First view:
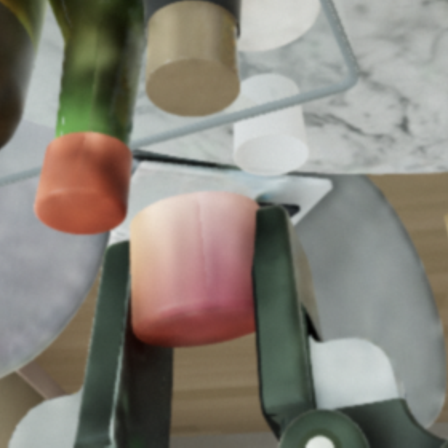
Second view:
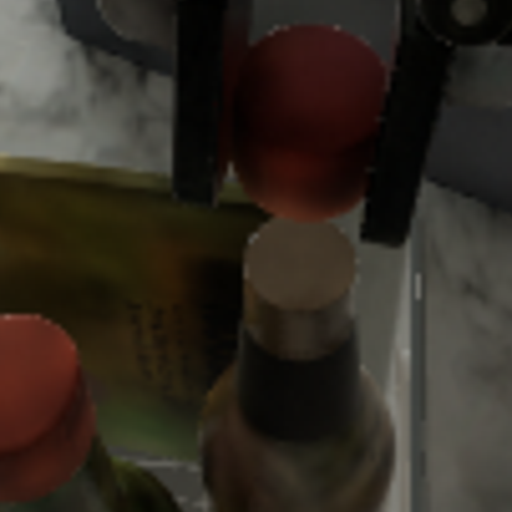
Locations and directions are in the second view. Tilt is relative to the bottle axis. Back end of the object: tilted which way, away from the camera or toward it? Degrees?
Toward the camera, 7°
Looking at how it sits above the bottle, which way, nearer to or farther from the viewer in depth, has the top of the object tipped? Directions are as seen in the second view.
Toward the viewer
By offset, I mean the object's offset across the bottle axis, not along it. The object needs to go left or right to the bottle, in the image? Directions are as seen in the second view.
Left
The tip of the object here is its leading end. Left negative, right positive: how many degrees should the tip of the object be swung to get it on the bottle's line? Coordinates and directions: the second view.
4°
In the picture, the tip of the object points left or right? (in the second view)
left
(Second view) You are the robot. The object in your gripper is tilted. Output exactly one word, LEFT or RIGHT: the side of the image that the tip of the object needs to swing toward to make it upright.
RIGHT
